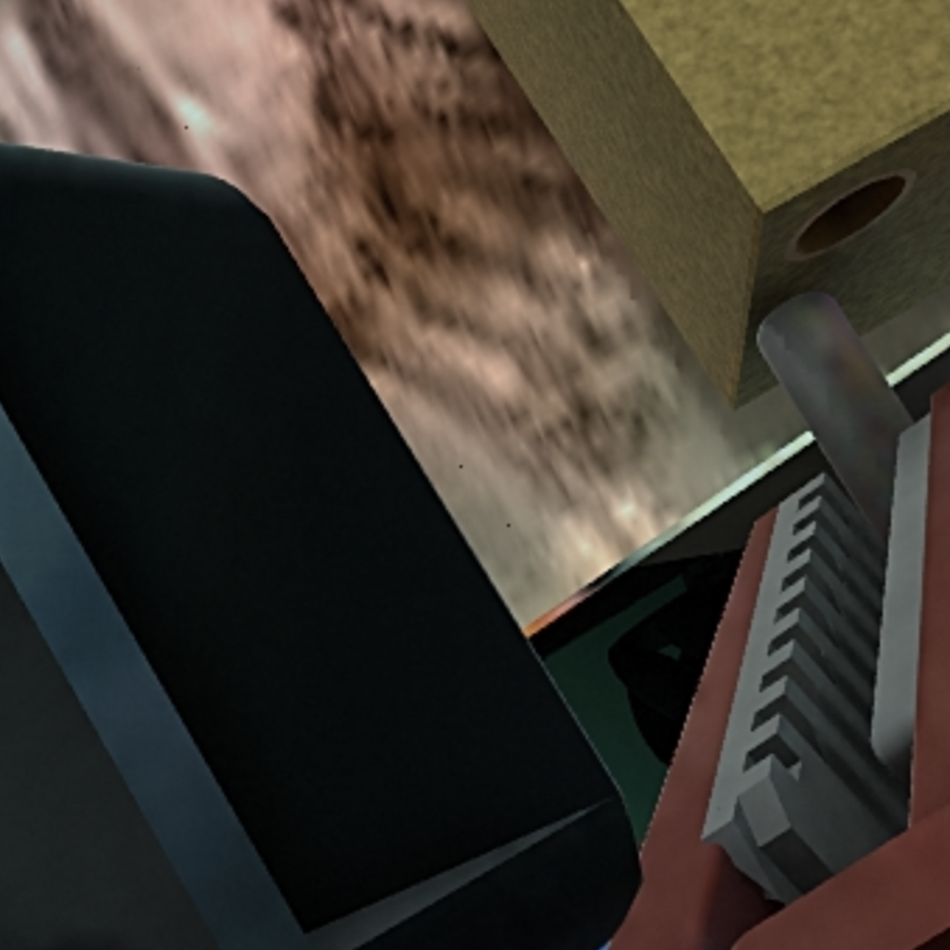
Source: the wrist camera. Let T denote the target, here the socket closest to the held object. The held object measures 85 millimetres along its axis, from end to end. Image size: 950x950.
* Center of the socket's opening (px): (850, 215)
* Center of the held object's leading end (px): (783, 306)
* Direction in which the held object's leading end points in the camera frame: [-0.55, -0.81, 0.19]
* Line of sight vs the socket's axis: 74°
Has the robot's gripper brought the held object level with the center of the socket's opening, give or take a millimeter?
Yes
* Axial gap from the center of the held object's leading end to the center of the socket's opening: 1 mm
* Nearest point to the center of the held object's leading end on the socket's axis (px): (856, 223)
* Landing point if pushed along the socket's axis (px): (778, 297)
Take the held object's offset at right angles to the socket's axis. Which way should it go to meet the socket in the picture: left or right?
Right
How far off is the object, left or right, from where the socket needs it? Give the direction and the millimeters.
7 mm left
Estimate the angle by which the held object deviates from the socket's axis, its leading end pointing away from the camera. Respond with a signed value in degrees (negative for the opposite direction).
0
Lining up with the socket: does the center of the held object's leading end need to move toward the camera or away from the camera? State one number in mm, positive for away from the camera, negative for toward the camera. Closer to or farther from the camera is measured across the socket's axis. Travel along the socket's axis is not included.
-7
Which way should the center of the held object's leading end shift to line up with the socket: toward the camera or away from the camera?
Toward
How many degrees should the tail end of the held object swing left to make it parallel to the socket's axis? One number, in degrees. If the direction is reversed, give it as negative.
1
